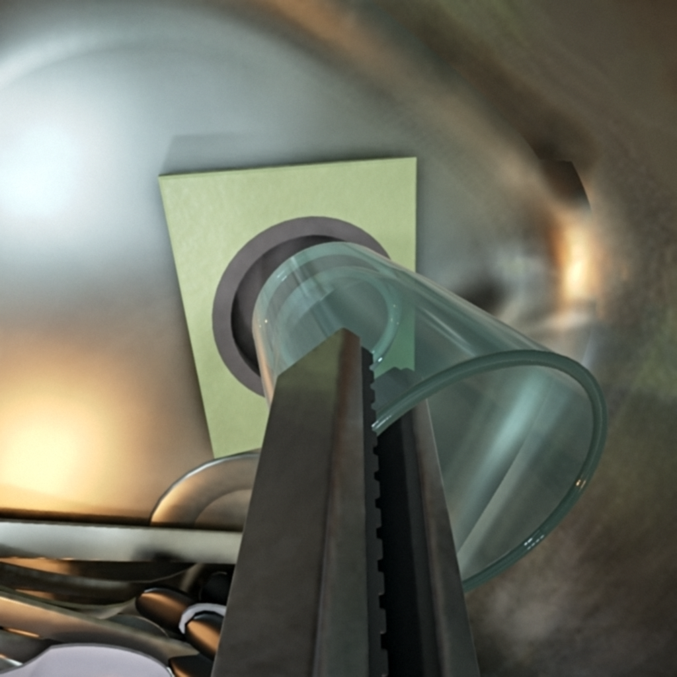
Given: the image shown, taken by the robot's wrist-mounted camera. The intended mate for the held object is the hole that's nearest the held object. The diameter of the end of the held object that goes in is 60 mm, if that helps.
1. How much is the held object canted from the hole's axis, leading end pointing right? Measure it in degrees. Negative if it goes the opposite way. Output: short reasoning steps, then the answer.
Leading end at (328, 316)
50 mm back along its center line: (385, 391)
If it were straight, that would be at (384, 371)
The difference has a component of 2.6 px right
At about 3.28 px/mm, that's 2.6 / 3.28 = 0.8 mm
Its rear end leans asin(0.8 / 50) = 1° that way, so its leading end points left
Answer: -1

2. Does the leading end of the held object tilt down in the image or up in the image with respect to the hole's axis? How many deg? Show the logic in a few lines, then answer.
Leading end at (328, 316)
50 mm back along its center line: (385, 391)
If it were straight, that would be at (384, 371)
The difference has a component of 20.8 px down in the image
At about 3.16 px/mm, that's 20.8 / 3.16 = 6.6 mm
Its rear end leans asin(6.6 / 50) = 8° that way, so its leading end points up in the image
Answer: up, 8 degrees

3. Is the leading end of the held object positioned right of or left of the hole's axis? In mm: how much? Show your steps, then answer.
Leading end at (328, 316), hole at (313, 317)
Gap along the axis ≈ 4.6 mm
Pushed straight in, it lands at (325, 312)
Its miss has a component of 12.0 px right
Scale that way ≈ 2.51 px/mm
Offset = 12.0 / 2.51 = 4.8 mm
Answer: right, 4.8 mm
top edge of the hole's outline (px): (311, 234)
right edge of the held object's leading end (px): (397, 307)
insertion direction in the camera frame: [-0.33, -0.35, 0.88]
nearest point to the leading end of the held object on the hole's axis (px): (316, 320)
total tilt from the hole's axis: 8 degrees
